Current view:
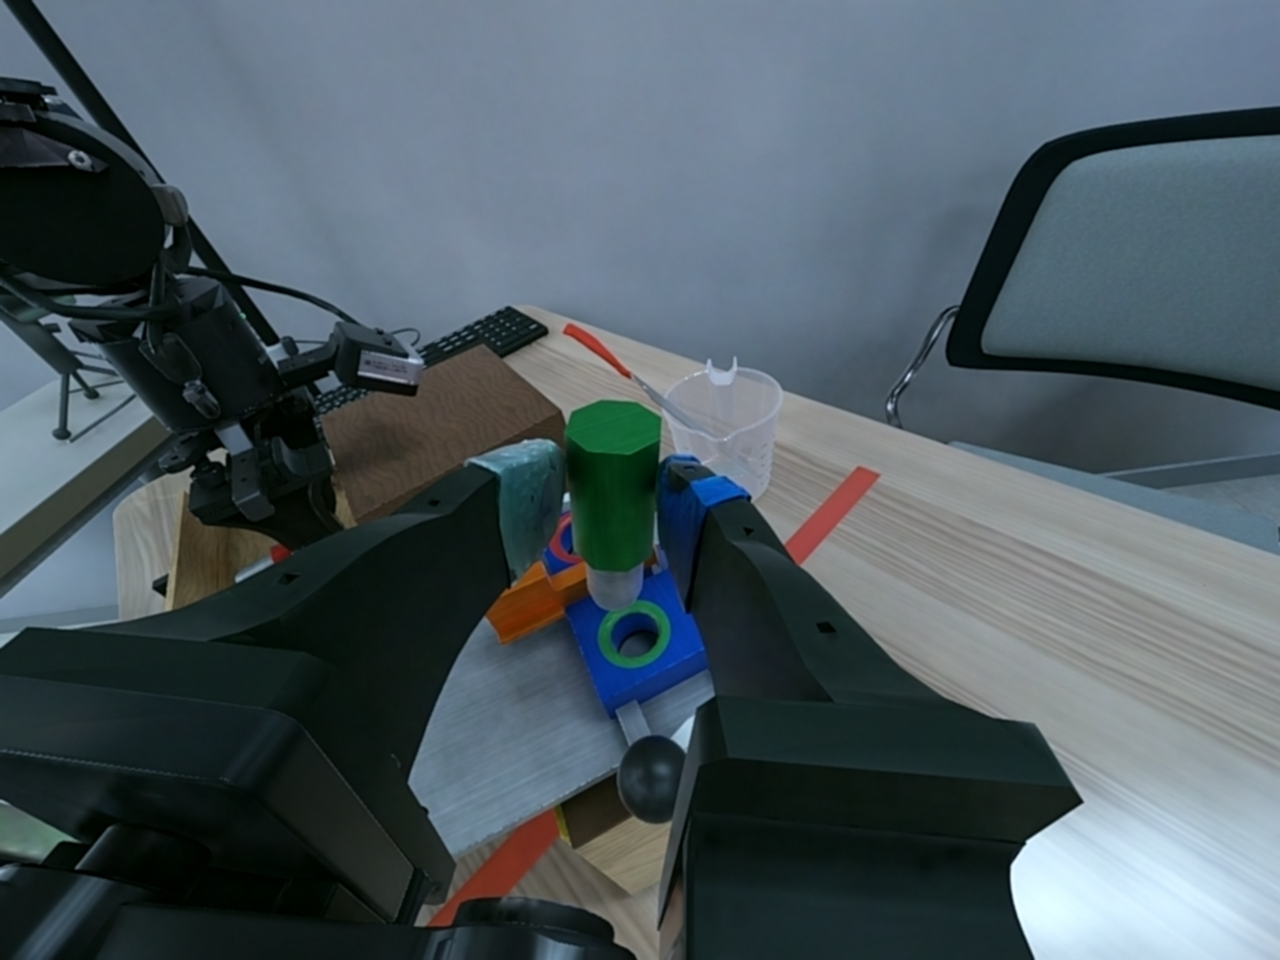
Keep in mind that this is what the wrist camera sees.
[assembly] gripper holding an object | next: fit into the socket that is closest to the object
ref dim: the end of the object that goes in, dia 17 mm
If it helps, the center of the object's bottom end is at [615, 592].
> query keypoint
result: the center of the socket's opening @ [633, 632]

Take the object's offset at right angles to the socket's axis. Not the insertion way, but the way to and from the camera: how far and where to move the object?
4 mm farther from the camera
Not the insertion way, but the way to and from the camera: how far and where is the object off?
4 mm too close to the camera
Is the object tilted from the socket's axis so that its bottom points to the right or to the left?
left
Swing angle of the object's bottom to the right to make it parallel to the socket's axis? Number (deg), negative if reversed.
12
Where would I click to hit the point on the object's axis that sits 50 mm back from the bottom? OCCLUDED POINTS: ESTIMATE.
[614, 469]
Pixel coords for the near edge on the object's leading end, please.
[621, 611]
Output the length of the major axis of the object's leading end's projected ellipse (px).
48 px
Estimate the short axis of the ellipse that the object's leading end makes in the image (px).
39 px
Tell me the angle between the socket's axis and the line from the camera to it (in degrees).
31 degrees
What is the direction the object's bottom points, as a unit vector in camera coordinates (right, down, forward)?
[-0.03, 0.77, 0.64]
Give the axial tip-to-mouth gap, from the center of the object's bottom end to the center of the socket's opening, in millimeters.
32 mm
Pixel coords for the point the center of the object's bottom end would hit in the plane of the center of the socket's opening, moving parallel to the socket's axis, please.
[633, 642]
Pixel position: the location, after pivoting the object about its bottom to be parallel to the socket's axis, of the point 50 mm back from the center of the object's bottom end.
[573, 478]
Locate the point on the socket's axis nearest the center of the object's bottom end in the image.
[615, 581]
